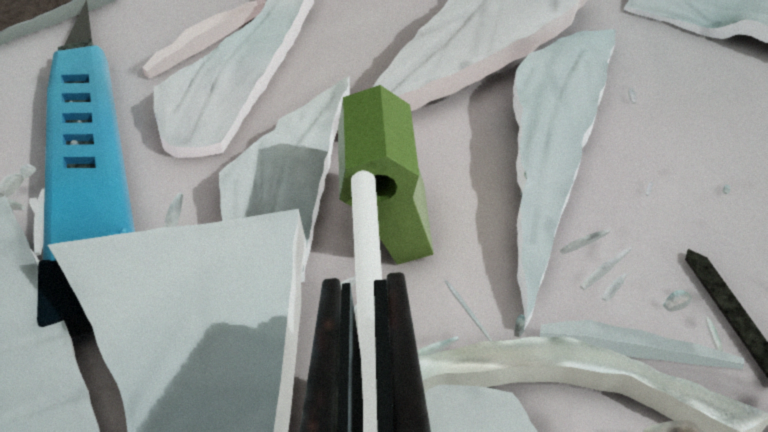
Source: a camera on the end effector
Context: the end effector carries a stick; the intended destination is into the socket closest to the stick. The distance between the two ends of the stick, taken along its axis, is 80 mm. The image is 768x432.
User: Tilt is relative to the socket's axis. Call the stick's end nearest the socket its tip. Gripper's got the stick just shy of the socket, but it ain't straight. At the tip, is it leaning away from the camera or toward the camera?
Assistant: Toward

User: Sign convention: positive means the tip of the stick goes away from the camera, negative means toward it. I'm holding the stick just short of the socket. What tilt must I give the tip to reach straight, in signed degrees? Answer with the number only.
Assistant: 13

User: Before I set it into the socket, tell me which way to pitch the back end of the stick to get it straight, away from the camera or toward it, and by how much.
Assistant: Toward the camera by 13°

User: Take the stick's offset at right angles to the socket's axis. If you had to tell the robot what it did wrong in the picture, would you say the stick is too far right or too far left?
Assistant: I'd say it's too far left.

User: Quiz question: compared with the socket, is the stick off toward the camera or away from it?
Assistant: Toward it

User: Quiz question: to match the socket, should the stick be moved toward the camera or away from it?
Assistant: Away from it
